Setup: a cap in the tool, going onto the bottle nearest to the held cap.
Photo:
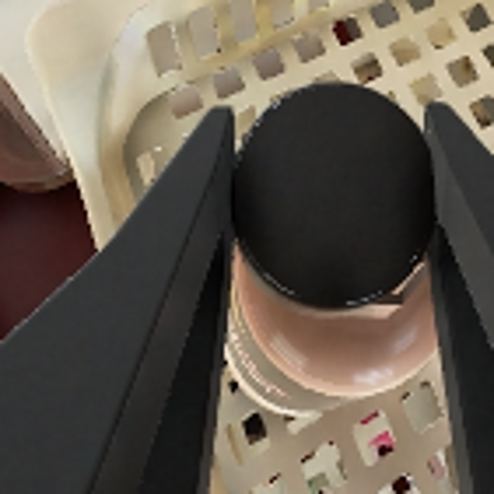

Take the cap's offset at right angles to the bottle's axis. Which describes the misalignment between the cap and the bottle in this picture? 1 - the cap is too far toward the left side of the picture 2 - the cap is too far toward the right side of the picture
1
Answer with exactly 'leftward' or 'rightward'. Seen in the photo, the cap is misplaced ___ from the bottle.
leftward
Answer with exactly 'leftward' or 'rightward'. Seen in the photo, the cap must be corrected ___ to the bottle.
rightward
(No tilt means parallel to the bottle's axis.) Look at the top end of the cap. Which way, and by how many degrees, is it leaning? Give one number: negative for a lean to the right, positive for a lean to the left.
+4°
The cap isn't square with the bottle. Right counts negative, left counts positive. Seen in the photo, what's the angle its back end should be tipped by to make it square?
-4°
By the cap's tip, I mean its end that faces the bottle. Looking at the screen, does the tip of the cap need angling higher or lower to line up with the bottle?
Lower
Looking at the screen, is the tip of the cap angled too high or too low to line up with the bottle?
Too high
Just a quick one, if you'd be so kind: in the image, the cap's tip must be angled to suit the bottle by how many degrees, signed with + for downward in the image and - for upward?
+4°
